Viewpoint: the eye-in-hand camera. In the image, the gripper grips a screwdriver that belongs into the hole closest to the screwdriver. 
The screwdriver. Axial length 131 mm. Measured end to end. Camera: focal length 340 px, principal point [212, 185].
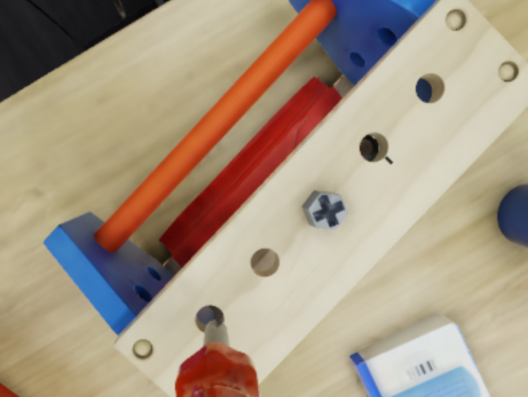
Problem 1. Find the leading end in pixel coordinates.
[215, 323]
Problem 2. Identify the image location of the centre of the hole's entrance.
[210, 319]
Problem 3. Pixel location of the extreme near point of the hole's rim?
[209, 305]
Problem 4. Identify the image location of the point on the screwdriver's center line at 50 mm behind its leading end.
[217, 379]
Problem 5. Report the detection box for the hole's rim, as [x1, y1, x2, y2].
[195, 305, 224, 333]
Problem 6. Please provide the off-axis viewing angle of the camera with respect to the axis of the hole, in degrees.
25 degrees
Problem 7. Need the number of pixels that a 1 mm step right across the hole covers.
2.0
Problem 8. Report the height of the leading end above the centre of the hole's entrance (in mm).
17.6 mm
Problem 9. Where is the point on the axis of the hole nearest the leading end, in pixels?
[210, 336]
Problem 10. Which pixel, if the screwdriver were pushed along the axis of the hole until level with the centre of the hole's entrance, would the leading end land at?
[214, 307]
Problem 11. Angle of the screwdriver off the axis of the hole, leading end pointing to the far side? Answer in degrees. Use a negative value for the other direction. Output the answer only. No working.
7
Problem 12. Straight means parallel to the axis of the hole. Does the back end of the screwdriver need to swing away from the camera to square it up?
Yes
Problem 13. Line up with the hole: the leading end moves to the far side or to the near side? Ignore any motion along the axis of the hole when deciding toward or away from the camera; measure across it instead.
far side
